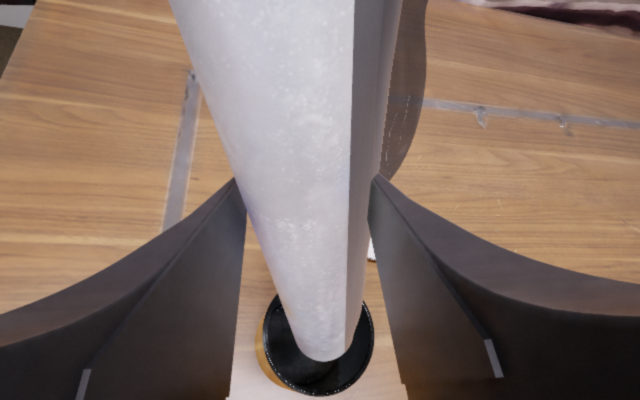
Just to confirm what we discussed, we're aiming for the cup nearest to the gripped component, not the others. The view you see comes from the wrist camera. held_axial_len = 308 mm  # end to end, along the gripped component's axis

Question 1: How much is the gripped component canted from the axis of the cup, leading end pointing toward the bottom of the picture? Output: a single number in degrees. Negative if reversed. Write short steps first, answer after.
Leading end at (323, 330)
50 mm back along its center line: (321, 307)
If it were straight, that would be at (341, 322)
The difference has a component of 14.9 px toward the top of the picture
At about 1.6 px/mm, that's 14.9 / 1.6 = 9.3 mm
Its tail end leans asin(9.3 / 50) = 11° that way, so its leading end points toward the bottom of the picture
Final answer: 11
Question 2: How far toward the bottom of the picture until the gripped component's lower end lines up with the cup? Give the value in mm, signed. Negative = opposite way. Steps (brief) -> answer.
Leading end at (323, 330), cup at (320, 331)
Gap along the axis ≈ 10.8 mm
Pushed straight in, it lands at (320, 331)
Its miss has a component of 0.2 px toward the bottom of the picture
Scale that way ≈ 1.33 px/mm
Offset = 0.2 / 1.33 = 0.2 mm
Final answer: -0.2
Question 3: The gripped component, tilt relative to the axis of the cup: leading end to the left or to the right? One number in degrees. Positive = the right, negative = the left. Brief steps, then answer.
Leading end at (323, 330)
50 mm back along its center line: (321, 307)
If it were straight, that would be at (341, 322)
The difference has a component of 19.2 px to the left
At about 1.49 px/mm, that's 19.2 / 1.49 = 12.9 mm
Its tail end leans asin(12.9 / 50) = 15° that way, so its leading end points to the right
Final answer: 15
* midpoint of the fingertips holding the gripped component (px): (300, 179)
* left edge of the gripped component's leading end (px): (294, 331)
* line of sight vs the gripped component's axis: 17°
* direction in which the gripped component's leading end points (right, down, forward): [0.04, 0.59, 0.80]
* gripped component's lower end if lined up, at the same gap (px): (323, 330)
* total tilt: 19°
